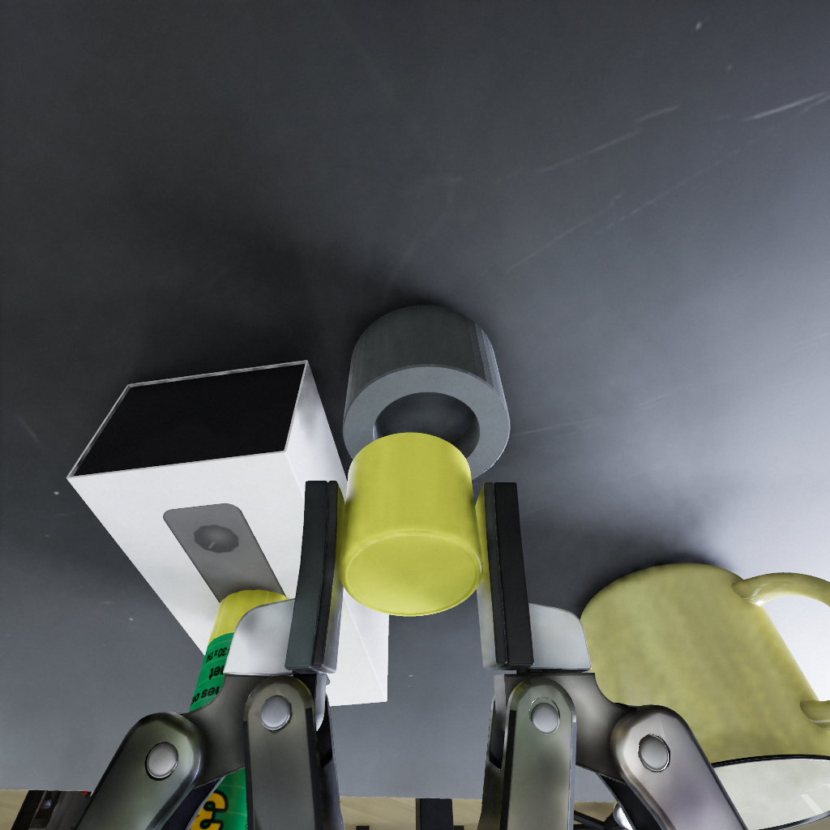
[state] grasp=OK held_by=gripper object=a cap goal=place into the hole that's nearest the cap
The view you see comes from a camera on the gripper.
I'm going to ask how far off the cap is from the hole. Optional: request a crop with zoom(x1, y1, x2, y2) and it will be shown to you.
zoom(240, 320, 580, 660)
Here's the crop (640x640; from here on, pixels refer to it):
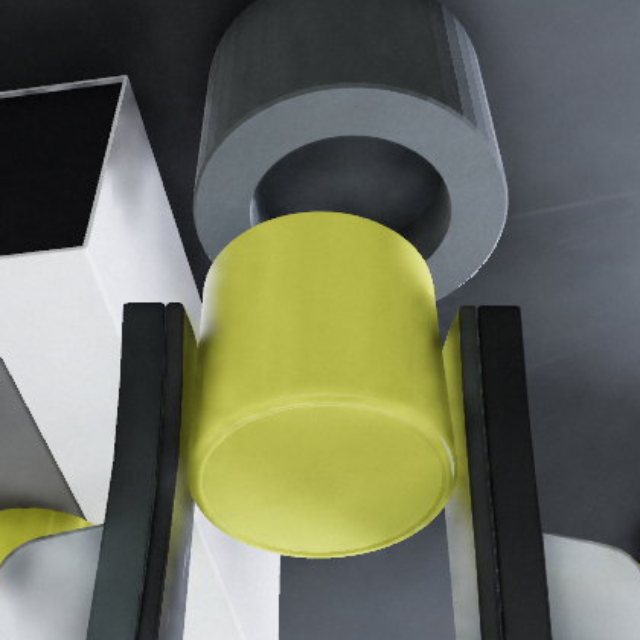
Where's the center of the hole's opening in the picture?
(350, 216)
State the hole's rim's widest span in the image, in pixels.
201 px
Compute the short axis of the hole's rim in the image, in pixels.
152 px
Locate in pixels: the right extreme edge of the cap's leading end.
(433, 294)
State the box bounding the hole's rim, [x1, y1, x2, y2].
[250, 135, 451, 287]
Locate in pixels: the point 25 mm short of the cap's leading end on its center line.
(322, 455)
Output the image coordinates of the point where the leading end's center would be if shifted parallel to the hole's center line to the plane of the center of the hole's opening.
(317, 175)
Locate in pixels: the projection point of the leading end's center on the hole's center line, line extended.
(357, 341)
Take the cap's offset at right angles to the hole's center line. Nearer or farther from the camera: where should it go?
farther
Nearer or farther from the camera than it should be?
nearer
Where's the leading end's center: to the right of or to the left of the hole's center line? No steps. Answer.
Left
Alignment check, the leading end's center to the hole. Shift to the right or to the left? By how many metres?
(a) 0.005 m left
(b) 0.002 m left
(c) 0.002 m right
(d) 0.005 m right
d
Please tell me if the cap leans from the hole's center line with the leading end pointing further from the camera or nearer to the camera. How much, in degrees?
Further, 1°
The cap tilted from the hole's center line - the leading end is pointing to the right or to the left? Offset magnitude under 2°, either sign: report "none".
none
